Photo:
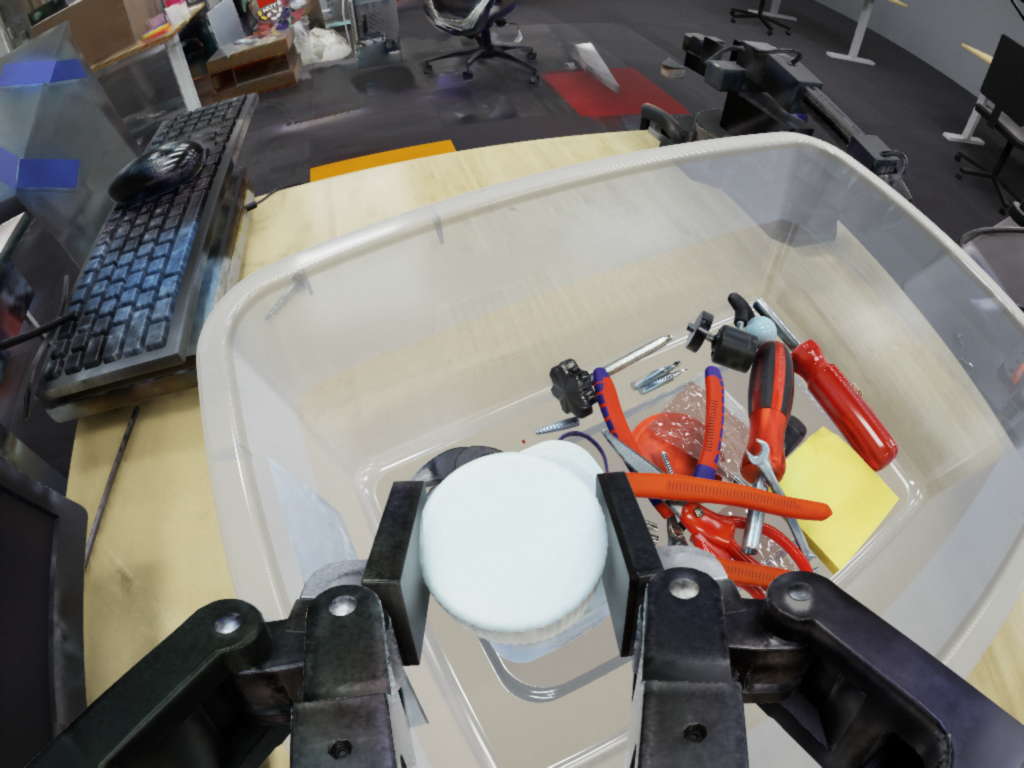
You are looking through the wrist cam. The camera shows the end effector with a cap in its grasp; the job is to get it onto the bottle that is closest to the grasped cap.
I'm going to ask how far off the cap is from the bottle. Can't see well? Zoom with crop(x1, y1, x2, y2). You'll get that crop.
crop(290, 368, 690, 768)
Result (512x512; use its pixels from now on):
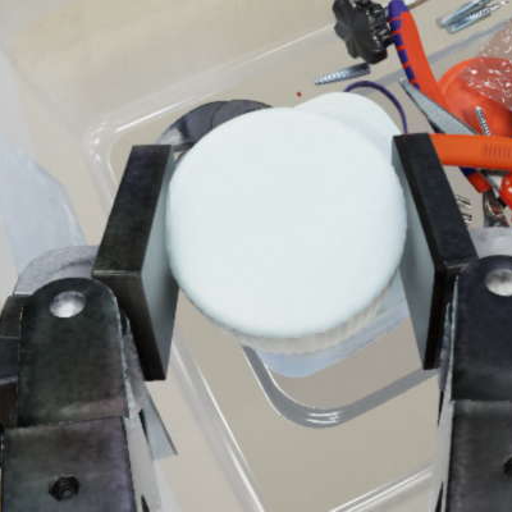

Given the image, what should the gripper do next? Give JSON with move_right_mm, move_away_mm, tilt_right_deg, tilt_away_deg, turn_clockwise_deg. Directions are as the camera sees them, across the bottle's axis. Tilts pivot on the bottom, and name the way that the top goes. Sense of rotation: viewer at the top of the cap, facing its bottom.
{"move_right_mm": 6.2, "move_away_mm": 20.6, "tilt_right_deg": 4, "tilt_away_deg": 1, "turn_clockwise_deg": 0}
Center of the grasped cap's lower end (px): (289, 248)
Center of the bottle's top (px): (330, 169)
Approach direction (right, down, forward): [0.00, 0.58, 0.81]
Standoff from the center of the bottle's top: 8.4 mm
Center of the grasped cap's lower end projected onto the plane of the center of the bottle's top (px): (288, 259)
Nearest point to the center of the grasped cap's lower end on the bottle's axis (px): (332, 153)
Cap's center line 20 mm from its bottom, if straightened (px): (290, 213)
